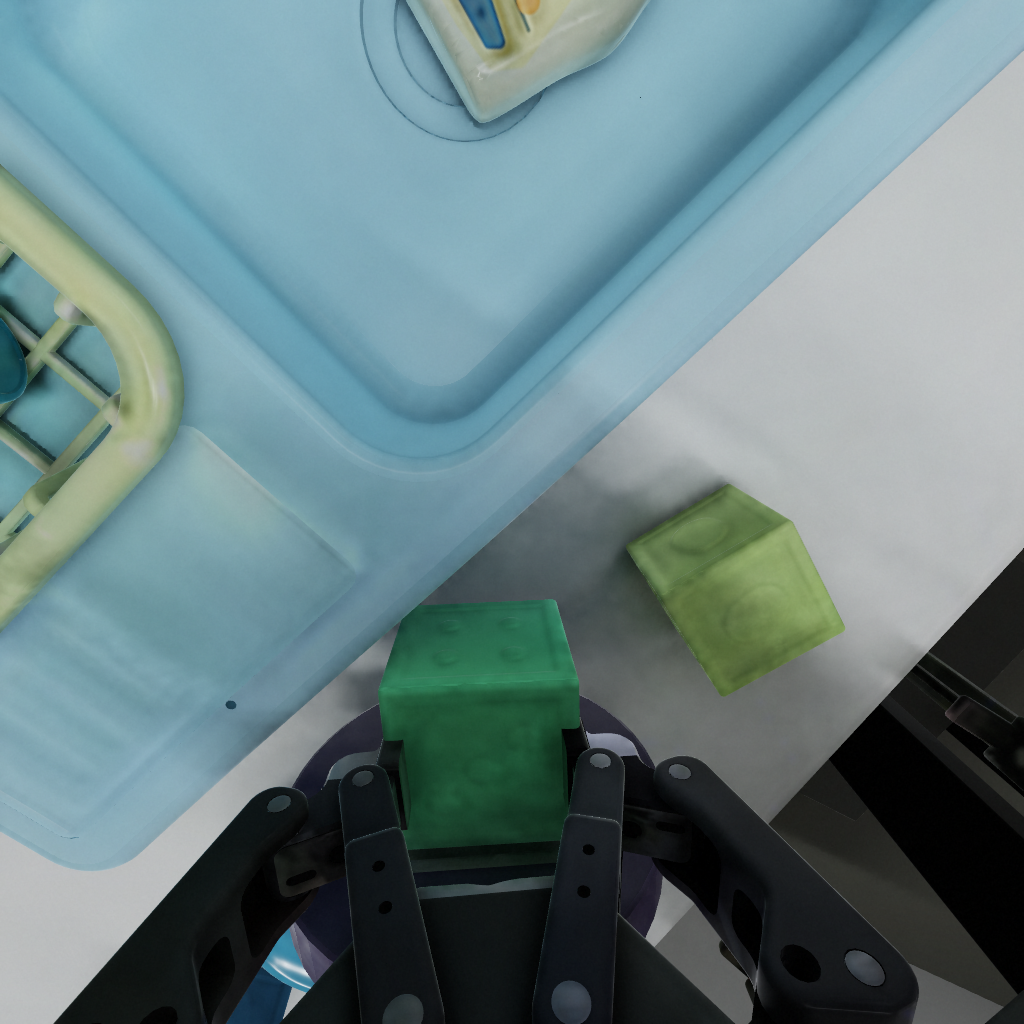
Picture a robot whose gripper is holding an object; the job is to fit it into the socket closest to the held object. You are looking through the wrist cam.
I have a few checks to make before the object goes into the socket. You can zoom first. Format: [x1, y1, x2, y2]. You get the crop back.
[200, 560, 650, 1010]
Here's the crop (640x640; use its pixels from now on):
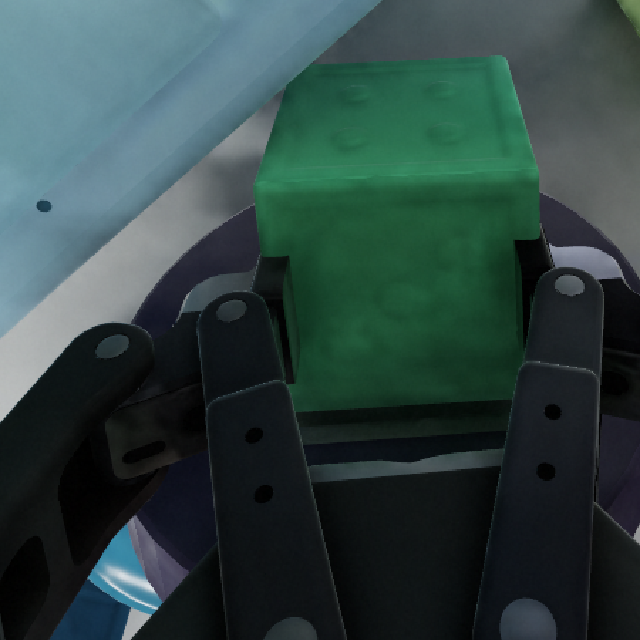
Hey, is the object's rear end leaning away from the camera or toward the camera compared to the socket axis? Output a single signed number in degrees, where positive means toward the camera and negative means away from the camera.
-3
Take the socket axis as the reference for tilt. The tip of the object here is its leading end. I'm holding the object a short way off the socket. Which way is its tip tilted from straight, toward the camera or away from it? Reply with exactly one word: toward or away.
toward
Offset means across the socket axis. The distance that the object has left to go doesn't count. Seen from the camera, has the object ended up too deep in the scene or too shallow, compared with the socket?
Too shallow
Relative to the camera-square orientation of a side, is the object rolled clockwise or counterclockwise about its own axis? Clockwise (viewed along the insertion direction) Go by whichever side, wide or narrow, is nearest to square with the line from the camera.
clockwise
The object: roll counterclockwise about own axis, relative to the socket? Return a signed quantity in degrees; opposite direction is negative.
0
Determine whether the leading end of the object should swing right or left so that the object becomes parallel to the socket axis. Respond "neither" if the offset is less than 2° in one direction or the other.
neither
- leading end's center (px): x=411, y=314
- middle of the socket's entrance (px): x=389, y=318
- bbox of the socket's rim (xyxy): [252, 234, 519, 430]
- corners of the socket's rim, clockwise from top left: x=290, y=246, x=492, y=234, x=519, y=412, x=252, y=430
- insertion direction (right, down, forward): [0.04, 0.95, 0.31]
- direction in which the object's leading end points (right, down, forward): [0.03, 0.96, 0.26]
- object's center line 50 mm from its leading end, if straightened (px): x=399, y=132
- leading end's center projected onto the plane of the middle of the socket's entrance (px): x=412, y=329
